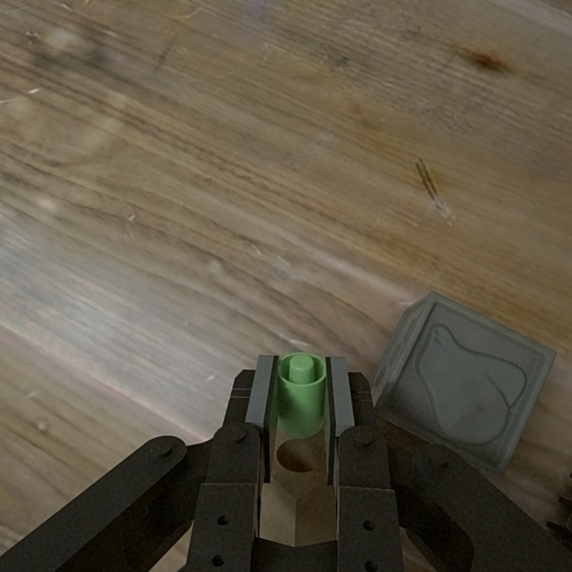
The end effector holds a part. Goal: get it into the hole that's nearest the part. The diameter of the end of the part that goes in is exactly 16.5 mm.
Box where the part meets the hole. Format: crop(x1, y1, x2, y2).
crop(190, 340, 380, 530)
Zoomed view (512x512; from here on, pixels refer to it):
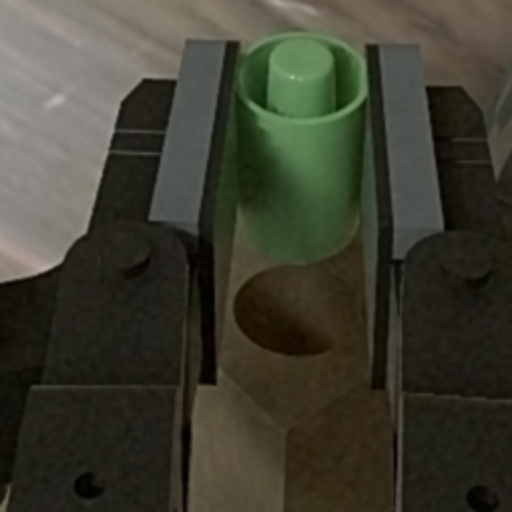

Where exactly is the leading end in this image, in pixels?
(298, 216)

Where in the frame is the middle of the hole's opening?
(297, 308)

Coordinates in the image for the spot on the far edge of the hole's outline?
(298, 264)

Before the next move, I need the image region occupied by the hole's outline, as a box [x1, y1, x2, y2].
[233, 264, 361, 356]

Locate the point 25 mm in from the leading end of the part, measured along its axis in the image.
(301, 69)

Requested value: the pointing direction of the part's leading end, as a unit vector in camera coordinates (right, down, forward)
[0.00, 0.85, 0.53]

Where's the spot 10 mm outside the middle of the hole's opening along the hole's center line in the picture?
(299, 250)

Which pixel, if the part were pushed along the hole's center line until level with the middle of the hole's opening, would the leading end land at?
(295, 316)

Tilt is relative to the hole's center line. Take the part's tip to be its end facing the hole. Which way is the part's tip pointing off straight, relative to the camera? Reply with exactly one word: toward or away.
away

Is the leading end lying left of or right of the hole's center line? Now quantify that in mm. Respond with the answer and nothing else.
left, 0.2 mm

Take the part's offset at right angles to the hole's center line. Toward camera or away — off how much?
1.6 mm toward the camera.

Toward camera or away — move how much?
1.6 mm away from the camera.

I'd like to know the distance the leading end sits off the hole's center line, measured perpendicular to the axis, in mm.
1.6 mm
